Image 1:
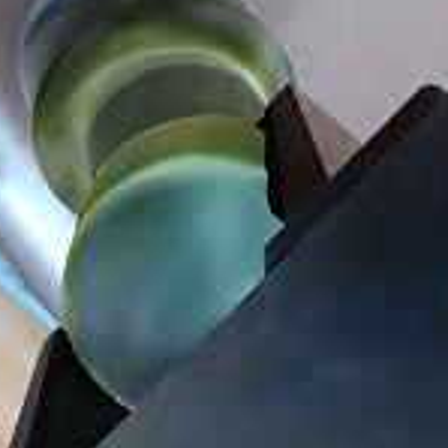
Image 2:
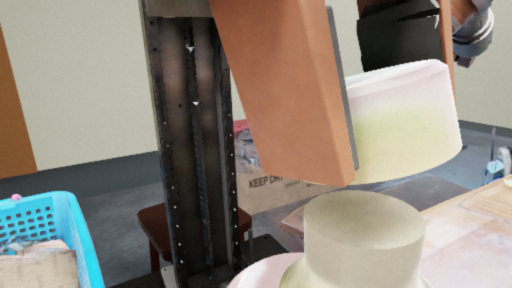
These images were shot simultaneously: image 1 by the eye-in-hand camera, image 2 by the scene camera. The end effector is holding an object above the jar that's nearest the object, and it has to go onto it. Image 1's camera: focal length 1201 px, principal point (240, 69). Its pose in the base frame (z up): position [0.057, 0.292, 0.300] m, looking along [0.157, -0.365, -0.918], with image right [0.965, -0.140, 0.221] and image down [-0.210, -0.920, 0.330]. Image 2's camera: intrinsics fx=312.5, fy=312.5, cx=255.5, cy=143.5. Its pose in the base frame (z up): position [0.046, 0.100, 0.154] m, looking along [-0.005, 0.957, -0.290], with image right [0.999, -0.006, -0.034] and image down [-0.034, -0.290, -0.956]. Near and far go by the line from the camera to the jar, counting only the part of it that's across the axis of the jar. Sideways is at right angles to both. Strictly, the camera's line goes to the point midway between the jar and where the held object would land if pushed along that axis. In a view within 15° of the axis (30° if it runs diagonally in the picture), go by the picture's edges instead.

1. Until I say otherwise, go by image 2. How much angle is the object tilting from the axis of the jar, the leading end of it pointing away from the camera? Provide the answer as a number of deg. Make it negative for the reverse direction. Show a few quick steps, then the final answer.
If it were straight, the object would be seen about 72° from end-on
It's seen about 73° from end-on
Its tail end leans 73 - 72 = 1° farther from the camera, so its leading end points closer to the camera
Answer: -1

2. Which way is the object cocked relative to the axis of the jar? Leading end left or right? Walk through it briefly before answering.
Leading end at (367, 153)
20 mm back along its center line: (354, 89)
If it were straight, that would be at (372, 87)
The difference has a component of 18.2 px left
At about 3.62 px/mm, that's 18.2 / 3.62 = 5.0 mm
Its tail end leans asin(5.0 / 20) = 14° that way, so its leading end points right
Answer: Right

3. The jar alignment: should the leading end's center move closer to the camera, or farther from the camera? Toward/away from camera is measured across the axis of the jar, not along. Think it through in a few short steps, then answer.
Image 2: leading end at (367, 153), jar at (361, 214)
Image 1: leading end at (219, 246), jar at (195, 182)
Let g be the gap along the axis, d the offset away from image 2's camera, and s the offset to the right in image 2
s ≈ 0.4 mm
In image 2 it looks 18.4 mm out along the axis: 0.88 g + 0.48 d = 18.4
In image 1 it looks 11.5 mm out along the axis: 0.46 g - 0.75 d + 0.48 s = 11.5
Solving: g = 21.8 mm, d = -1.7 mm
Answer: Farther
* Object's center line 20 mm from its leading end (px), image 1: (214, 302)
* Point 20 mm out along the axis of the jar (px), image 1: (217, 231)
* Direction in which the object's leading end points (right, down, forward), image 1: [0.02, -0.28, 0.96]
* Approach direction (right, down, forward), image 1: [-0.22, -0.33, 0.92]
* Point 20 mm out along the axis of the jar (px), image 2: (366, 157)
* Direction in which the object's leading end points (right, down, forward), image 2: [0.27, 0.94, 0.19]
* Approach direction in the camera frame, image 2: [0.03, 0.96, 0.29]
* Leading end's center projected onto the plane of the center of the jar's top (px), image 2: (363, 217)
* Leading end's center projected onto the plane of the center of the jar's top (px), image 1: (195, 191)

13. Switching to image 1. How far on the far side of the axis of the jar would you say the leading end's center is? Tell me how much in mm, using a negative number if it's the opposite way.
+1.7

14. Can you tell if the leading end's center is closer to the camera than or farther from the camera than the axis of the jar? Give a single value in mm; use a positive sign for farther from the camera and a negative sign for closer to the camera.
+1.7
